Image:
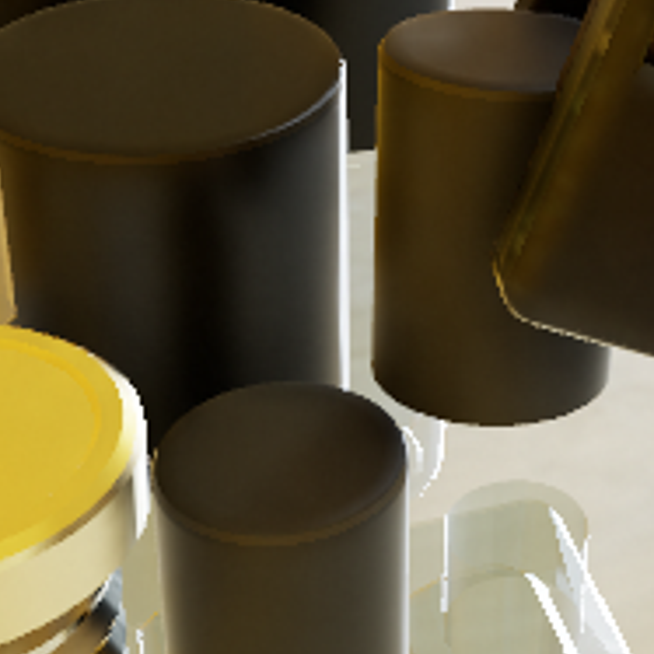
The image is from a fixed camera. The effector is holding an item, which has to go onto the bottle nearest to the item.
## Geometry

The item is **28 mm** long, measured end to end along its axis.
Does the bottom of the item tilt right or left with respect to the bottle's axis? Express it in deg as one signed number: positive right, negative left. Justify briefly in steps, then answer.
Bottom at (492, 364)
20 mm back along its center line: (504, 136)
If it were straight, that would be at (499, 150)
The difference has a component of 4.0 px right
At about 13.22 px/mm, that's 4.0 / 13.22 = 0.3 mm
Its rear end leans asin(0.3 / 20) = 1° that way, so its bottom points left
So: -1

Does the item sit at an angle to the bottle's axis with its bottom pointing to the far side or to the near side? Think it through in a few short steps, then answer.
If it were straight, the item would be seen about 54° from end-on
It's seen about 60° from end-on
Its rear end leans 60 - 54 = 6° to the far side, so its bottom points to the near side
So: Near side

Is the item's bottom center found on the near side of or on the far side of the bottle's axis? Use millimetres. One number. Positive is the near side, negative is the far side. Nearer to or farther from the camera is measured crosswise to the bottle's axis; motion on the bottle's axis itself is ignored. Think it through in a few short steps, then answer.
Bottom at (492, 364), bottle at (516, 526)
Gap along the axis ≈ 18.5 mm
Pushed straight on, it lands at (486, 538)
Its miss has a component of 12.4 px to the near side
Scale that way ≈ 7.82 px/mm
Offset = 12.4 / 7.82 = 1.6 mm
So: 1.6

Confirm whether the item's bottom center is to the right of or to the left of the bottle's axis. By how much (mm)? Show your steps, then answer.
Bottom at (492, 364), bottle at (516, 526)
Gap along the axis ≈ 18.5 mm
Pushed straight on, it lands at (486, 538)
Its miss has a component of 30.2 px left
Scale that way ≈ 11.66 px/mm
Offset = 30.2 / 11.66 = 2.6 mm
So: 2.6 mm left
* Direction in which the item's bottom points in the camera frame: [-0.10, 0.92, 0.38]
